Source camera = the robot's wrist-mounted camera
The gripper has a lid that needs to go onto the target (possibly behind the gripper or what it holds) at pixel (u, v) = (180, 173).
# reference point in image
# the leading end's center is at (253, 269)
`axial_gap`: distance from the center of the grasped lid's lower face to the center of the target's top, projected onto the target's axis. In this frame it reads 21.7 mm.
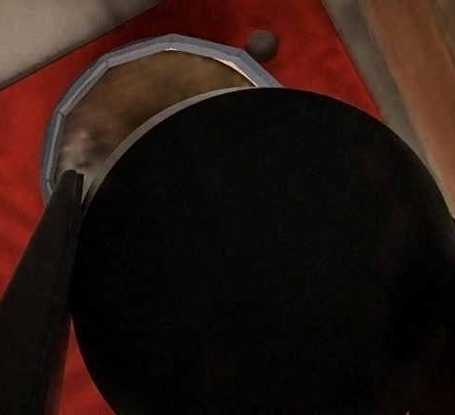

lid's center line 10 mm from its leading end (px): (270, 284)
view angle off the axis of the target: 4°
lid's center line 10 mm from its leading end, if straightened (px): (265, 280)
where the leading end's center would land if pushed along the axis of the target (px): (234, 249)
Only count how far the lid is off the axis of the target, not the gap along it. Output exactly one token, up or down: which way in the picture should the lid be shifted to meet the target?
up
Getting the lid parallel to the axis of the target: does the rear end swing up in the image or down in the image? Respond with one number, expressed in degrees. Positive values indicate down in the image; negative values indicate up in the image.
-3
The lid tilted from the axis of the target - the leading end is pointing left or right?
left
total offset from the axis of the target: 0.015 m
